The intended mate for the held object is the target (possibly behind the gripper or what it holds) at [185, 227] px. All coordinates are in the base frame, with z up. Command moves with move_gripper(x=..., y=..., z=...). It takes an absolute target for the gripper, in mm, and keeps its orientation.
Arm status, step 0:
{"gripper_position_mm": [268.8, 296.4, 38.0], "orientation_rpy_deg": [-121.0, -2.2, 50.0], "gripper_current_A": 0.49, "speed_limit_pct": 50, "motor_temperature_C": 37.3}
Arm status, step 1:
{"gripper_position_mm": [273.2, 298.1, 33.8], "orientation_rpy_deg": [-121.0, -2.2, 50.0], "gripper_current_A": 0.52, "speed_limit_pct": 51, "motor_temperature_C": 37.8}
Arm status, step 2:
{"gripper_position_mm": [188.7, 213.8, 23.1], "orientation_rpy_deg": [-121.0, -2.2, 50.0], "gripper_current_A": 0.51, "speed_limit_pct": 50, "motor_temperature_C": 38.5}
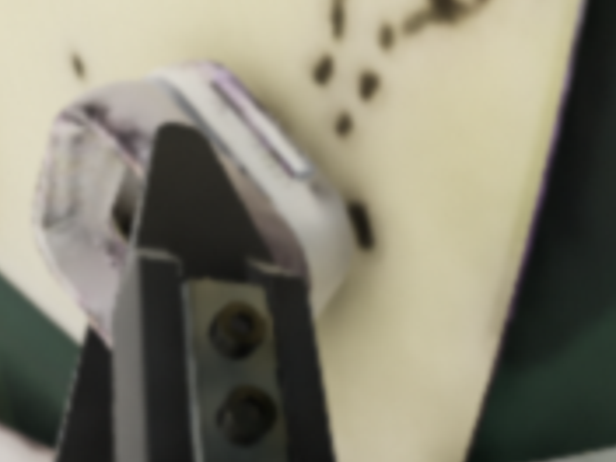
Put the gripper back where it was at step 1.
move_gripper(x=273.2, y=298.1, z=33.8)

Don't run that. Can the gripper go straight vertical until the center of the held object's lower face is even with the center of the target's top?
move_gripper(x=188.7, y=213.8, z=18.3)
